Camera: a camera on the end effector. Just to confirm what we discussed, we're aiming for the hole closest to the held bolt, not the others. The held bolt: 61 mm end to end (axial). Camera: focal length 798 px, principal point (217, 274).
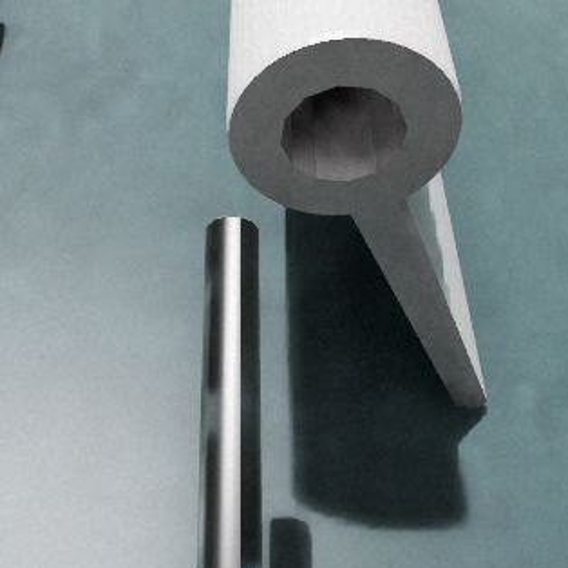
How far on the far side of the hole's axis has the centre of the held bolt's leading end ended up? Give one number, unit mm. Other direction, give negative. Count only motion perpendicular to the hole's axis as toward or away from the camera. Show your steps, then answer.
Leading end at (231, 226), hole at (343, 136)
Gap along the axis ≈ 4.1 mm
Pushed straight in, it lands at (232, 189)
Its miss has a component of 48.8 px to the far side
Scale that way ≈ 9.08 px/mm
Offset = 48.8 / 9.08 = 5.4 mm
So: +5.4
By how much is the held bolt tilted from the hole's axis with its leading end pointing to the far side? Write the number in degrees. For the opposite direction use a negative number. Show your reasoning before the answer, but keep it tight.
If it were straight, the held bolt would be seen about 48° from end-on
It's seen about 58° from end-on
Its tail end leans 58 - 48 = 10° to the far side, so its leading end points to the near side
So: -10
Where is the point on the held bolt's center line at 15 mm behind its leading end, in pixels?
(230, 403)
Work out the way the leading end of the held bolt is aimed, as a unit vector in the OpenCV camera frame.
[0.02, -0.87, 0.48]
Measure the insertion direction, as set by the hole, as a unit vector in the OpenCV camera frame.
[0.03, -0.78, 0.63]
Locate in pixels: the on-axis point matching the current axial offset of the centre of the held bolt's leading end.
(346, 173)
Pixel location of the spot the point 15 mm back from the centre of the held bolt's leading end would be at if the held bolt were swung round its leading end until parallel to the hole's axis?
(227, 387)
